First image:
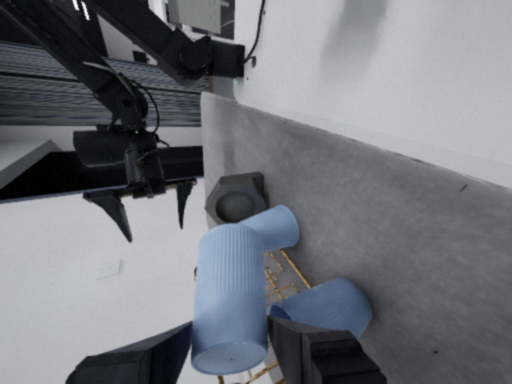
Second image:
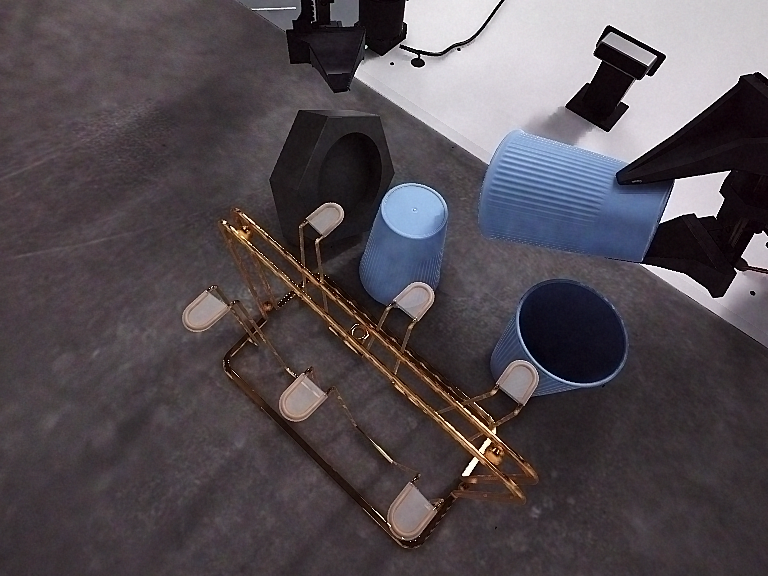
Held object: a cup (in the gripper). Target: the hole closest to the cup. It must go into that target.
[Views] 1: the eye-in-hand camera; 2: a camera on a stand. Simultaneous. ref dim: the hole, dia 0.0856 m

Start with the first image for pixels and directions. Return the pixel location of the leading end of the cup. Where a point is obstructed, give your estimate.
(231,249)
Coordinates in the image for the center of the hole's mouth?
(236,208)
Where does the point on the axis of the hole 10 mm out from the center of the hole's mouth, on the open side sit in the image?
(236,211)
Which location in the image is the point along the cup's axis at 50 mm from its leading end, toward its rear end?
(231,285)
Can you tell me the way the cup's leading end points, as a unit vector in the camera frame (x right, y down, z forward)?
[-0.12, -0.46, 0.88]
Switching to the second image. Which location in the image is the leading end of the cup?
(503,186)
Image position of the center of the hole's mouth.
(351,180)
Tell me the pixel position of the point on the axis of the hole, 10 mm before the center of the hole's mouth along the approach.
(359,183)
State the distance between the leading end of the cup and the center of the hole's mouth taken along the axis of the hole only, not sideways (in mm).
136 mm
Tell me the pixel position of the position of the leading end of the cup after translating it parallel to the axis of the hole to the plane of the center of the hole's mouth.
(372,152)
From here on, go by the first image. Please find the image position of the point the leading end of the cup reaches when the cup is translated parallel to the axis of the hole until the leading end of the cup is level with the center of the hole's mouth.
(232,194)
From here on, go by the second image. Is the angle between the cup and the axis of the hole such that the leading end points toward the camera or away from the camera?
Toward
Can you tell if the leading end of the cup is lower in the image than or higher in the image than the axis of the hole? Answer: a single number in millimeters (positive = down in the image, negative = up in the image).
-30
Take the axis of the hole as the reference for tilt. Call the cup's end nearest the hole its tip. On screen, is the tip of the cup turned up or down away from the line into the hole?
down
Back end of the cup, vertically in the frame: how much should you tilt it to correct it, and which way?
2°, down
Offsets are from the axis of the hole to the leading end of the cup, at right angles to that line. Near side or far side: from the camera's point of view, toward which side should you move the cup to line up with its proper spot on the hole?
Near side
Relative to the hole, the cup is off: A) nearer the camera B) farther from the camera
B
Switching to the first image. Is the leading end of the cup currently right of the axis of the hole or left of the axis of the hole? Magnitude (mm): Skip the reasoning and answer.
Left, 7 mm
